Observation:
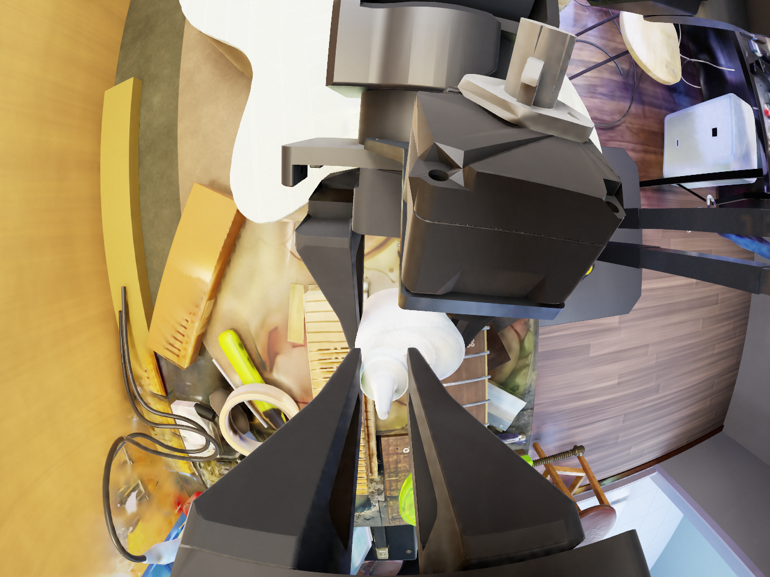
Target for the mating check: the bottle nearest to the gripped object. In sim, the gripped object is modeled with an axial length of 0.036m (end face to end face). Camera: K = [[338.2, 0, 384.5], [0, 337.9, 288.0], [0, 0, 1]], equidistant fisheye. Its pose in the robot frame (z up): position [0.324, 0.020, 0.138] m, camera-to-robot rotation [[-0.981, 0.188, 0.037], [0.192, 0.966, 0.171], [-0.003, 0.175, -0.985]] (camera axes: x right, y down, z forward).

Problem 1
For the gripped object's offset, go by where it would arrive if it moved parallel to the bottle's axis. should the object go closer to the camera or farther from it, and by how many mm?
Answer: farther from the camera, 1.4 mm
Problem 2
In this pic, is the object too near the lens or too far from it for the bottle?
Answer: Too near
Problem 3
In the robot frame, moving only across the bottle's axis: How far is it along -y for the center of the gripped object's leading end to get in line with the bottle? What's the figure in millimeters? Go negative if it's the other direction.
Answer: -2.4
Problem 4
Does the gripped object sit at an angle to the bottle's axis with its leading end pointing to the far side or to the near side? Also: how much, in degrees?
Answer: far side, 5 degrees
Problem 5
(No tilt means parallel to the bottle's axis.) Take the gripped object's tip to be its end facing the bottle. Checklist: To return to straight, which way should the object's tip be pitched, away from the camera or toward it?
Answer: The tip should be pitched 5° toward the camera.
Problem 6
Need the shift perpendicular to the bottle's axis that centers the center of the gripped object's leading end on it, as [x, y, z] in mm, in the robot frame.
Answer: [-9.6, 2.4, 0.0]
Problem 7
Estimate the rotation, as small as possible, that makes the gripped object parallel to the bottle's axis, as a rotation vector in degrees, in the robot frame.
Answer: [-5, 1, 0]
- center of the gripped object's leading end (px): (384, 369)
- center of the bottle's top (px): (412, 367)
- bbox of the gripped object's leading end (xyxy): [360, 346, 408, 391]
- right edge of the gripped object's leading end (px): (408, 367)
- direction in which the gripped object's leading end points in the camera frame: [0.01, -0.09, 1.00]
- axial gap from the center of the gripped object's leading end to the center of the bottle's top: 2.9 mm
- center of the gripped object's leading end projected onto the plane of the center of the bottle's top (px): (384, 366)
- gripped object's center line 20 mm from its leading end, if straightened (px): (384, 397)
